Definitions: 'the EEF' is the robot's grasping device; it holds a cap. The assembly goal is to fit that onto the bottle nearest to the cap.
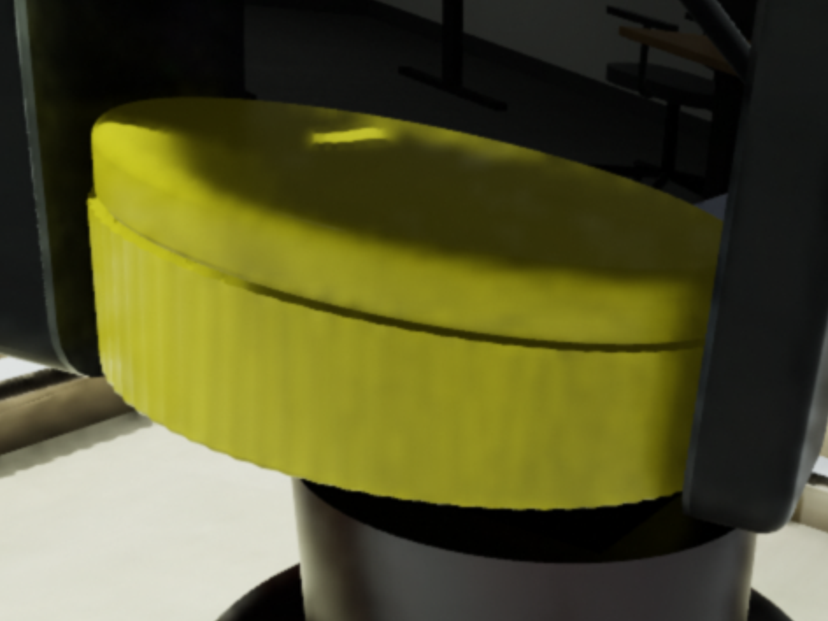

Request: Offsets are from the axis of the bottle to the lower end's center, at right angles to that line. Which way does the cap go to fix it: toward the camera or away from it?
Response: Toward the camera, 2.3 mm.
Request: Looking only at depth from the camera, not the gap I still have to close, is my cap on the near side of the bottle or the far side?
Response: It's on the far side.
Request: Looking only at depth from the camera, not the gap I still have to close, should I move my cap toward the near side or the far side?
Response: Toward the near side.
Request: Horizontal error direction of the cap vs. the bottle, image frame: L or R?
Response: L
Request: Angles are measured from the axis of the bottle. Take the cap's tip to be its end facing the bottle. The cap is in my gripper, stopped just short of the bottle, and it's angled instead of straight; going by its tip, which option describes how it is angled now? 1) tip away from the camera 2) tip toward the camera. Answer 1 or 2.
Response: 2
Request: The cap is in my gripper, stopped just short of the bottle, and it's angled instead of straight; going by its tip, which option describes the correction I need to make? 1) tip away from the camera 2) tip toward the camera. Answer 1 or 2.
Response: 1
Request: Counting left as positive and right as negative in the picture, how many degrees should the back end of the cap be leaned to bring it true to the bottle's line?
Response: 3°
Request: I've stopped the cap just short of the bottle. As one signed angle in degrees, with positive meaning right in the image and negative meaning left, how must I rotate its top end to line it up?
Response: -3°
